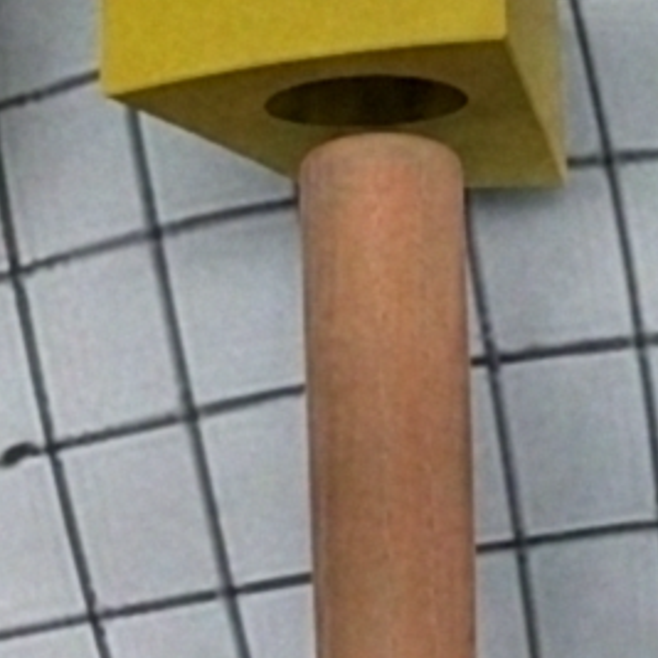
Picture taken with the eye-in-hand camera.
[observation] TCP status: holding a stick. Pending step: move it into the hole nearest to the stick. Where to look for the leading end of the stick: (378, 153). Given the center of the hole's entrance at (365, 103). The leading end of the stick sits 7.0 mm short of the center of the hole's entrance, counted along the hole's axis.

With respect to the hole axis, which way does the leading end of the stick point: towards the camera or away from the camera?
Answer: away
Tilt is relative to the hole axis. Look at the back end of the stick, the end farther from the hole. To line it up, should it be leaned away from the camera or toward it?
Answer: Away
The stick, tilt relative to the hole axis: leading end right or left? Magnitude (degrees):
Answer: 0 degrees
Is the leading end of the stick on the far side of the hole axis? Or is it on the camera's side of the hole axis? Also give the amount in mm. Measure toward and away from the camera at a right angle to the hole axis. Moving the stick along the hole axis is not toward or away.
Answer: 8 mm to the far side
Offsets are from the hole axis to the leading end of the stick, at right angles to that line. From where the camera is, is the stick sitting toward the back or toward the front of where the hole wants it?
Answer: back
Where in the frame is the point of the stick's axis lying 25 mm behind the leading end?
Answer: (383, 290)
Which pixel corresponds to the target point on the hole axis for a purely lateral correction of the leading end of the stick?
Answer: (367, 142)
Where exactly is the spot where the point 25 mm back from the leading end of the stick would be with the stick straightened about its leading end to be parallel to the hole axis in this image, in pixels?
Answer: (383, 293)
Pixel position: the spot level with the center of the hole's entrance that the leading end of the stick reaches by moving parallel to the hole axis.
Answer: (377, 116)
